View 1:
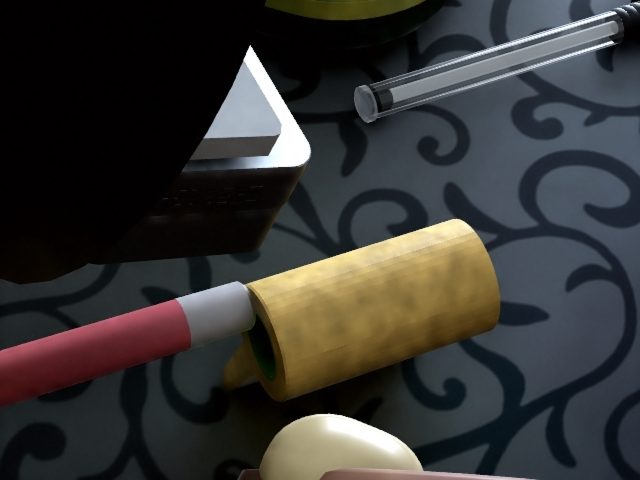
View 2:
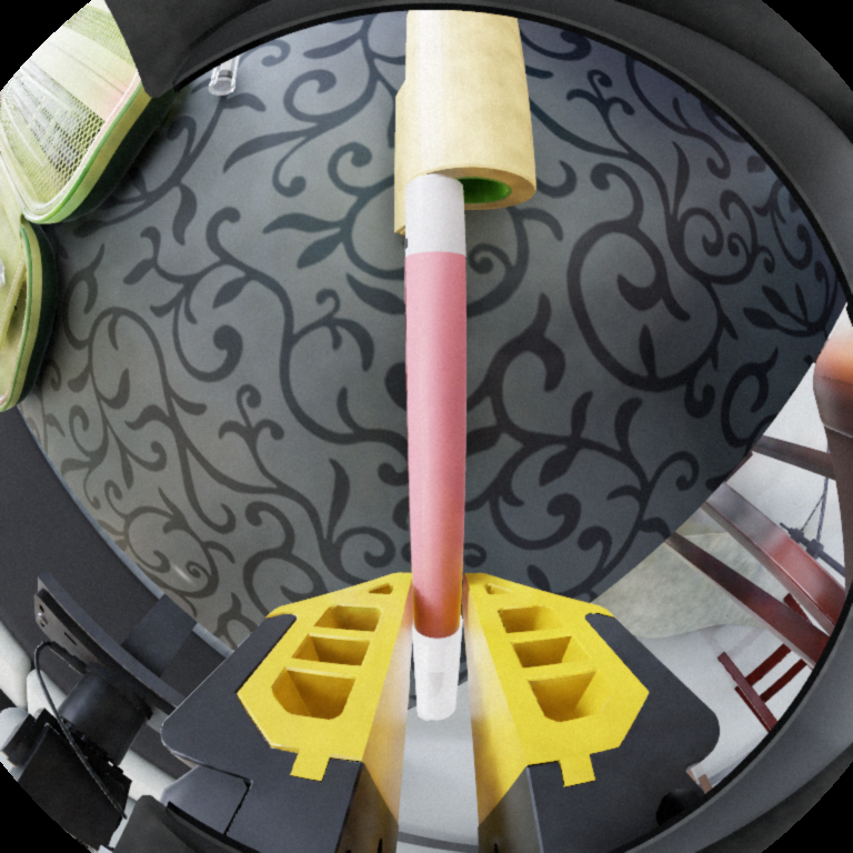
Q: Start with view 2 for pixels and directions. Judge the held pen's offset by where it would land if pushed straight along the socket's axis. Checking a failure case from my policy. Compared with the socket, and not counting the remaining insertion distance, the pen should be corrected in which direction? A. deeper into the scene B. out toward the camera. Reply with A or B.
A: A
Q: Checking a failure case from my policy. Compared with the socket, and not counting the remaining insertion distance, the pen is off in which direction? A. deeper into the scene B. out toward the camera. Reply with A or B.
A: B
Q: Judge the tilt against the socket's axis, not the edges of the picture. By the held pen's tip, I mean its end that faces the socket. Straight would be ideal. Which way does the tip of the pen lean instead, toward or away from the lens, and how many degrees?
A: Away from the lens, 2°
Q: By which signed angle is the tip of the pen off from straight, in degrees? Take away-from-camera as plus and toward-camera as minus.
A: +2°
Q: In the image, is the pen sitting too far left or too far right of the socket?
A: Left
